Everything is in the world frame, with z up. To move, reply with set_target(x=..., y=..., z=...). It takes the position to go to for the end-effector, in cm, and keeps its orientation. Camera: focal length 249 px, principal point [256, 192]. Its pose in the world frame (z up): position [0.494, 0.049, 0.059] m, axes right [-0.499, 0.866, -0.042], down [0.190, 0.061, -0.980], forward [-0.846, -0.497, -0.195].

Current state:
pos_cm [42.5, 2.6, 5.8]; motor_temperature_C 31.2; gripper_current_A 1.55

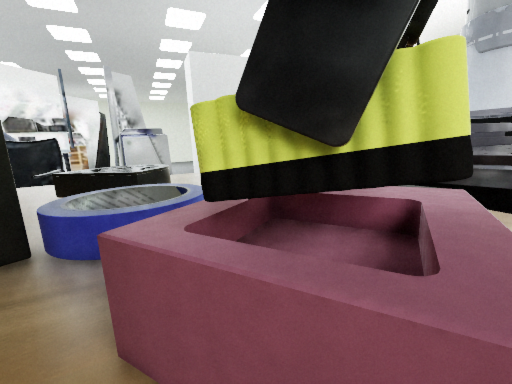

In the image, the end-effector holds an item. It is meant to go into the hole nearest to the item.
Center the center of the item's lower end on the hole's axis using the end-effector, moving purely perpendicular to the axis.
set_target(x=42.4, y=2.3, z=5.8)
